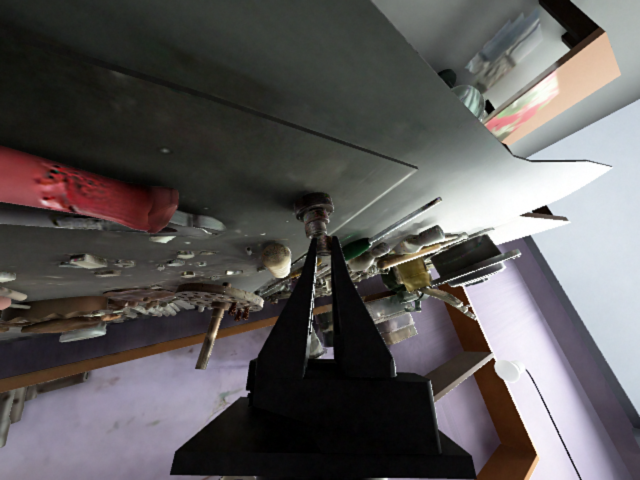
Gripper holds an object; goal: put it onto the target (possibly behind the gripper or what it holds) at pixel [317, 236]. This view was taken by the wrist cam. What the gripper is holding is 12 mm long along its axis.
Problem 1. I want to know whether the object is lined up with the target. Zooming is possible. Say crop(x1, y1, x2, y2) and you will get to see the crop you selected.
crop(280, 190, 380, 290)
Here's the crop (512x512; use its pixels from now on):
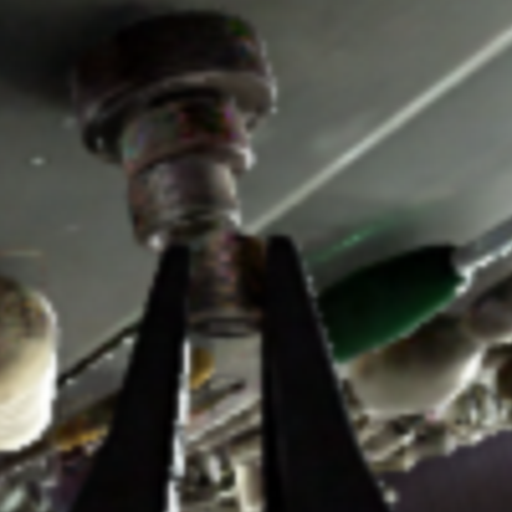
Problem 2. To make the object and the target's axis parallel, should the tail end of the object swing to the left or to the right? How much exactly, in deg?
Right, 14°
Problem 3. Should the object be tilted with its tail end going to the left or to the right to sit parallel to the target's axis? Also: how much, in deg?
Right, 14°
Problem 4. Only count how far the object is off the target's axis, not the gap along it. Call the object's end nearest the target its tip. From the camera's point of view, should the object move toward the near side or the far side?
Toward the far side.
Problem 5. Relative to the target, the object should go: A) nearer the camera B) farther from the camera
B
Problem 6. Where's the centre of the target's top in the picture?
[189, 235]
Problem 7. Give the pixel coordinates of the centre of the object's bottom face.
[228, 243]
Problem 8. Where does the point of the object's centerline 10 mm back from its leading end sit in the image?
[227, 314]
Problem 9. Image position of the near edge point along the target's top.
[184, 216]
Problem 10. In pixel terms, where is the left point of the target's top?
[136, 248]
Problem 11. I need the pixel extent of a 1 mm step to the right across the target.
6.8
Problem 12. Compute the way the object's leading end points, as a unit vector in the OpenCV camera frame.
[0.02, -0.95, 0.30]
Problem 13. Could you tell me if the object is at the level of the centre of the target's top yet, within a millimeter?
No
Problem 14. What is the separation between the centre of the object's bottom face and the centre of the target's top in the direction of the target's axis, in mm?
5 mm
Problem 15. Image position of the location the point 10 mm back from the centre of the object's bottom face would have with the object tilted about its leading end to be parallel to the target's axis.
[244, 312]
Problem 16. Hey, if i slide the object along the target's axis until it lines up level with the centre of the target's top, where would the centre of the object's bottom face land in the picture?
[219, 207]
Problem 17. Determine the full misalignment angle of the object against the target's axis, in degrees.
14°
